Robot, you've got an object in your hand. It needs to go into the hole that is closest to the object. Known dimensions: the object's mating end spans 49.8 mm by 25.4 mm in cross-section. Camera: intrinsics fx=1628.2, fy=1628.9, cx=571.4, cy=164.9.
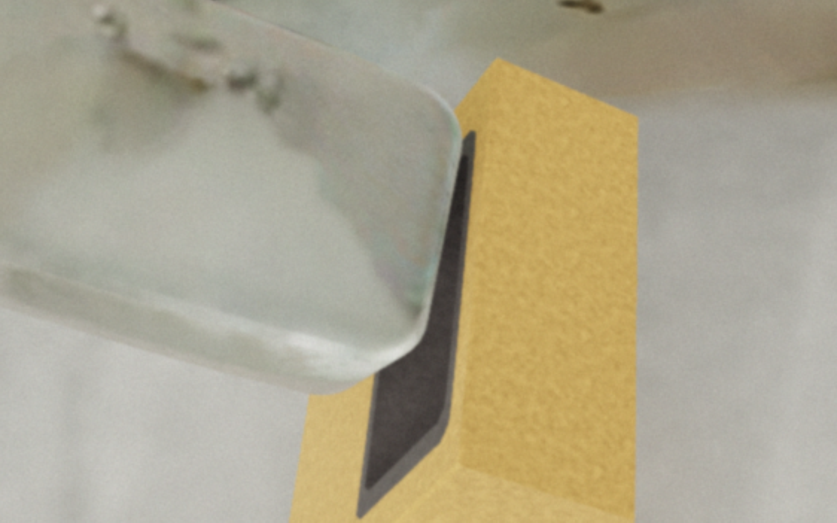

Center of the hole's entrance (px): (418, 316)
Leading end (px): (416, 254)
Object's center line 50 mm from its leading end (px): (124, 152)
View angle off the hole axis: 71.7°
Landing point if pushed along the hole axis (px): (437, 261)
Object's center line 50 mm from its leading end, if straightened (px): (125, 148)
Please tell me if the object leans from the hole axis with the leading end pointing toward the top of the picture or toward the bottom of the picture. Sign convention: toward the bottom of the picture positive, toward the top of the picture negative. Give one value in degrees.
-0.9
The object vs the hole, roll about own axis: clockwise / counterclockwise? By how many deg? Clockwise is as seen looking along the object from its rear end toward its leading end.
Clockwise, 14.5°
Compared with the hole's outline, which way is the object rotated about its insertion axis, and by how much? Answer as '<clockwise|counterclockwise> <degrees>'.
clockwise 14.5
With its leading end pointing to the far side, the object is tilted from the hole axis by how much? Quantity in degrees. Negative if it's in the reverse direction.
0.7
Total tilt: 1.1°
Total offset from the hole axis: 9.6 mm
